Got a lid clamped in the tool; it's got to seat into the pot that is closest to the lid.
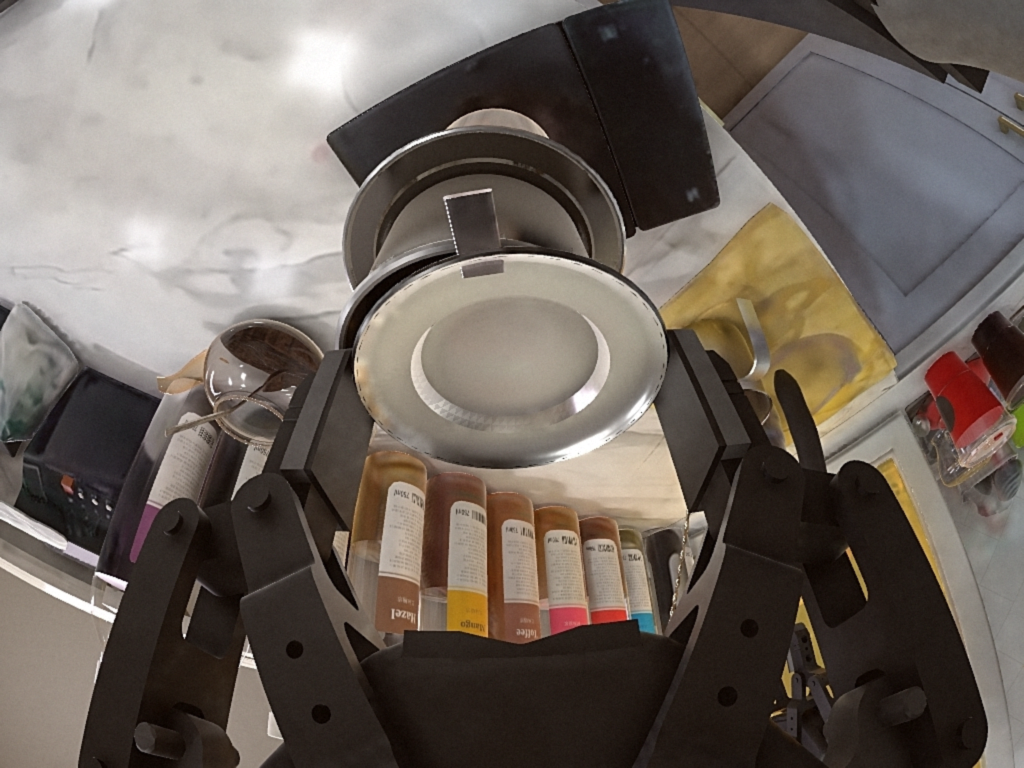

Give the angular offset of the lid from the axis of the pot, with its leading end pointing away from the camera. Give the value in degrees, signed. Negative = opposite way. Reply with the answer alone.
-1
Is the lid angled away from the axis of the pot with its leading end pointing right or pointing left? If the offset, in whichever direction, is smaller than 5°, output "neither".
neither
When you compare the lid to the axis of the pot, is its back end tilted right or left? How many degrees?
0°
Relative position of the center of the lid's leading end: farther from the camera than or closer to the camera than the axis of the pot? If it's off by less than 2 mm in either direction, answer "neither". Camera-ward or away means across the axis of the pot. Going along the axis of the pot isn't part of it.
closer
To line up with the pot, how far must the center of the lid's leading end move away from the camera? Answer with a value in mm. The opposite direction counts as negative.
6.0
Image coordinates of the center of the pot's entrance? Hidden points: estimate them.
[481, 371]
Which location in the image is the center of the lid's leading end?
[509, 357]
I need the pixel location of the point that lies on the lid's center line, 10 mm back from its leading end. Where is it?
[511, 389]
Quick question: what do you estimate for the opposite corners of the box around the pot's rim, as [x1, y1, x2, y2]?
[343, 251, 620, 448]
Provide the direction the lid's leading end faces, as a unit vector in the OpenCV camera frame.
[-0.04, -0.76, 0.65]
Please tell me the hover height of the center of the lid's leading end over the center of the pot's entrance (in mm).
1.0
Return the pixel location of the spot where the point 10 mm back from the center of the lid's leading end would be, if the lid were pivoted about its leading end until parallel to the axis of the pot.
[511, 389]
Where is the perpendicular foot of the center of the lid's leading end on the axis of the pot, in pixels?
[481, 374]
